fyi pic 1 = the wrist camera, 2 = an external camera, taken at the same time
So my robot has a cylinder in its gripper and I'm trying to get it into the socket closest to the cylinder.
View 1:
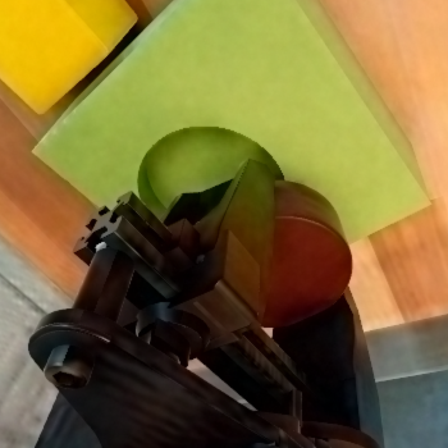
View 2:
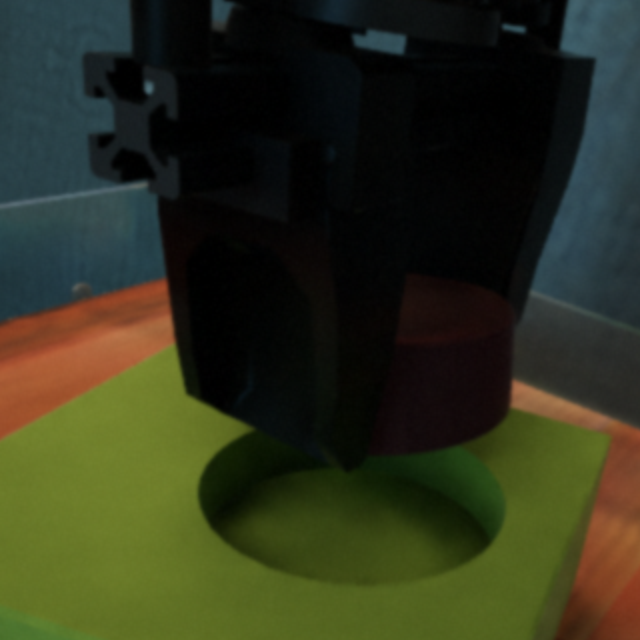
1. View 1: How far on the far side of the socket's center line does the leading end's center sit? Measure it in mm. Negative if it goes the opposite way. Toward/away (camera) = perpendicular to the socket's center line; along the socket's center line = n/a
10.1
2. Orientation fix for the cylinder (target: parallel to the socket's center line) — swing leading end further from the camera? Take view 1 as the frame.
no
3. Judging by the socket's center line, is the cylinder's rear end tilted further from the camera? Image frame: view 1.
no
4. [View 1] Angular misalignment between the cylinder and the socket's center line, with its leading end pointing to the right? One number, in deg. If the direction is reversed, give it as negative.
-7.6
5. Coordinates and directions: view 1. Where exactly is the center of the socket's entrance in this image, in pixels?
x=212, y=195
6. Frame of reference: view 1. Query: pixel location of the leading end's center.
x=270, y=239
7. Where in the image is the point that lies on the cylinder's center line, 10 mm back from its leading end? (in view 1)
x=273, y=262
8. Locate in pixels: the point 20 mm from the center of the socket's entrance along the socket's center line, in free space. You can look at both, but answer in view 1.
x=200, y=242
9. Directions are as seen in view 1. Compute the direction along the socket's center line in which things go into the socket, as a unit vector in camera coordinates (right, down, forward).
[0.09, -0.68, 0.72]
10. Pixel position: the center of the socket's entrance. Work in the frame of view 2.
x=358, y=488
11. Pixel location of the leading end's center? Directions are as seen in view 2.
x=383, y=404
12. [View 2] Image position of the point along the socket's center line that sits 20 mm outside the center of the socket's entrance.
x=370, y=359
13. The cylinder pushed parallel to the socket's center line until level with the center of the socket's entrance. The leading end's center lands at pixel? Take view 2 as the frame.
x=381, y=419
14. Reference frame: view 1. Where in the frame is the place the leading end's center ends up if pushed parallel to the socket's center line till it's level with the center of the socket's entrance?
x=271, y=233
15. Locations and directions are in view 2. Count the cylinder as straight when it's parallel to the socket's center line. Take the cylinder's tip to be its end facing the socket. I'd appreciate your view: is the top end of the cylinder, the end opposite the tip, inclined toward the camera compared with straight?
No
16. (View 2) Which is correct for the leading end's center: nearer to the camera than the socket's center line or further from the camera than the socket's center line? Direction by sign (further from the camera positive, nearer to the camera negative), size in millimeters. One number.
20.8
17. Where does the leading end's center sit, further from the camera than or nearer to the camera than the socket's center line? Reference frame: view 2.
further
